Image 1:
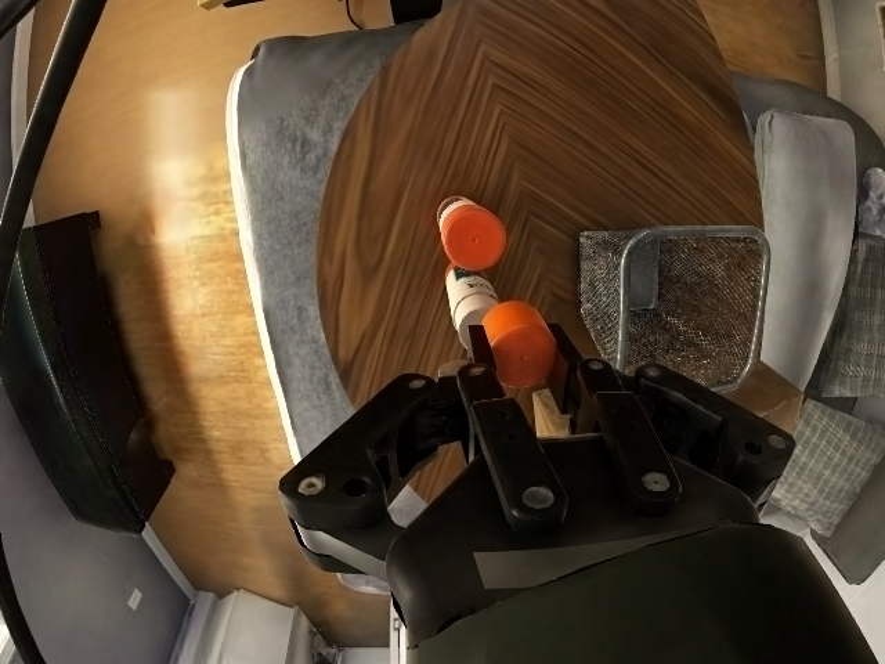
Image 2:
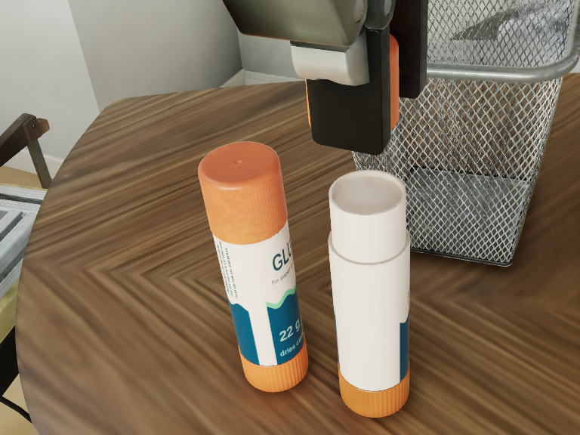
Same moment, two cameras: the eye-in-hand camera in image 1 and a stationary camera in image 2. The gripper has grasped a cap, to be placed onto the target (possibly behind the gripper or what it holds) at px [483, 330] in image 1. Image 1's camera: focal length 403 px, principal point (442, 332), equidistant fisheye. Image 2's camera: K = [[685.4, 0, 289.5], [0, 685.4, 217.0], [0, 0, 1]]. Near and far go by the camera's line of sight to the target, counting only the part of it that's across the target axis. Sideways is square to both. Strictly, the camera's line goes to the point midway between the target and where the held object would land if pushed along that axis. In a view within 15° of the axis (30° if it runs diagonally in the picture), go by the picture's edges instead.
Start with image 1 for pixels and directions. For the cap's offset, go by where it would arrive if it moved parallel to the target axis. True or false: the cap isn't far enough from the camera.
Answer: True
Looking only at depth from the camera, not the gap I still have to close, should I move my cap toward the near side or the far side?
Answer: Toward the far side.
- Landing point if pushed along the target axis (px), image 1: (503, 315)
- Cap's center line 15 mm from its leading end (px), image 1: (518, 346)
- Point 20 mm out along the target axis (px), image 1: (489, 348)
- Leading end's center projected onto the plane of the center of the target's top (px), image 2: (356, 170)
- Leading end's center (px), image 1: (511, 331)
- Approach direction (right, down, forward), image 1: [-0.04, -0.38, 0.92]
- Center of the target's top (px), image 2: (366, 191)
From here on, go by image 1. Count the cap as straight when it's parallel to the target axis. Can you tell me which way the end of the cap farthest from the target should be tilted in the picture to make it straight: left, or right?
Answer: Right
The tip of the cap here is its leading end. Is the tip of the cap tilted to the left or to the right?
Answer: The tip is tilted to the right.
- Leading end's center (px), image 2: (353, 117)
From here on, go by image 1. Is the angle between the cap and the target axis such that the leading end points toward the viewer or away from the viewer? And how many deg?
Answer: 1 degree toward
